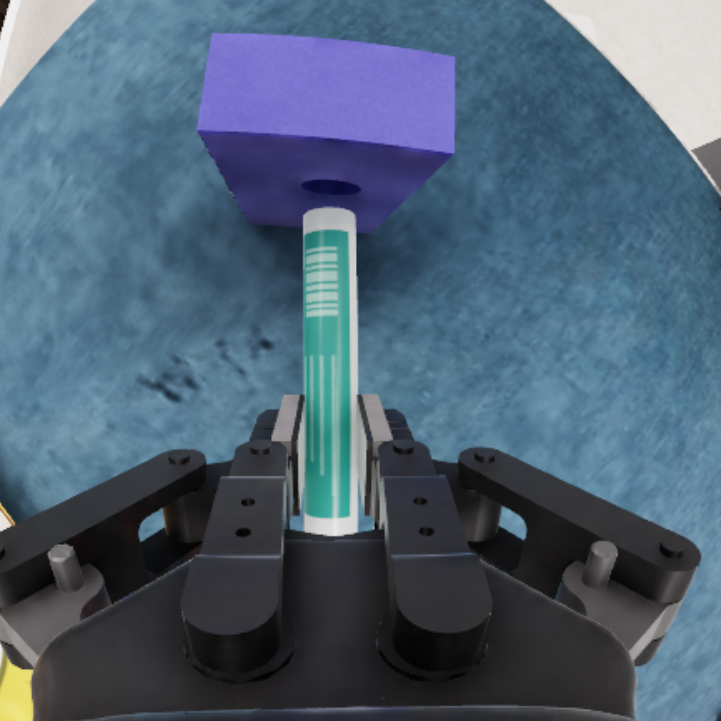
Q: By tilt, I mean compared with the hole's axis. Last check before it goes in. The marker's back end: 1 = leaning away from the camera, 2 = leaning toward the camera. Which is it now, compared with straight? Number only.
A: 2
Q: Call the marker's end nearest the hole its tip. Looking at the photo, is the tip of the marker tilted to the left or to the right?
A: To the left.
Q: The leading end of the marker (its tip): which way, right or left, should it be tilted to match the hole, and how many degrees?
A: Right, 5°
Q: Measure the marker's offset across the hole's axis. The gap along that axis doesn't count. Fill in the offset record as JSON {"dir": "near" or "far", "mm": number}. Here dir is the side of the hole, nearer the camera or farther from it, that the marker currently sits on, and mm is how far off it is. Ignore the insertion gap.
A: {"dir": "far", "mm": 11.5}
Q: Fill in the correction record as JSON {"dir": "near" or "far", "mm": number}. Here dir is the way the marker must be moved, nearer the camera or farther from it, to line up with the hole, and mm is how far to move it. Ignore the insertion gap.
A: {"dir": "near", "mm": 11.5}
